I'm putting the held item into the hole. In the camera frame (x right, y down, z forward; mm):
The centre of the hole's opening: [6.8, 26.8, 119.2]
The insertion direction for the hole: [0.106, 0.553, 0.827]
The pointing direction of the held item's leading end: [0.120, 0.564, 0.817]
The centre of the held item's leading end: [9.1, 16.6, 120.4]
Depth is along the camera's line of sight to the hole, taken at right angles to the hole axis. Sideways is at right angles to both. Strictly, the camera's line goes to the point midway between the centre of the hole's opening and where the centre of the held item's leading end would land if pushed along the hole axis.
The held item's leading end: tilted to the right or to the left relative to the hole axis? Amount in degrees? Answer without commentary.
right, 1°

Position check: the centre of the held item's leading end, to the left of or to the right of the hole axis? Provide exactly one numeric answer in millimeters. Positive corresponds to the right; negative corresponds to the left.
4

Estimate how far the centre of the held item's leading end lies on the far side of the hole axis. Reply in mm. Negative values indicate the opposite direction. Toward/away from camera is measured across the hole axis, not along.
9

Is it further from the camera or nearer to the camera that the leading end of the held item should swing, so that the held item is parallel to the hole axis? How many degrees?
further, 1°
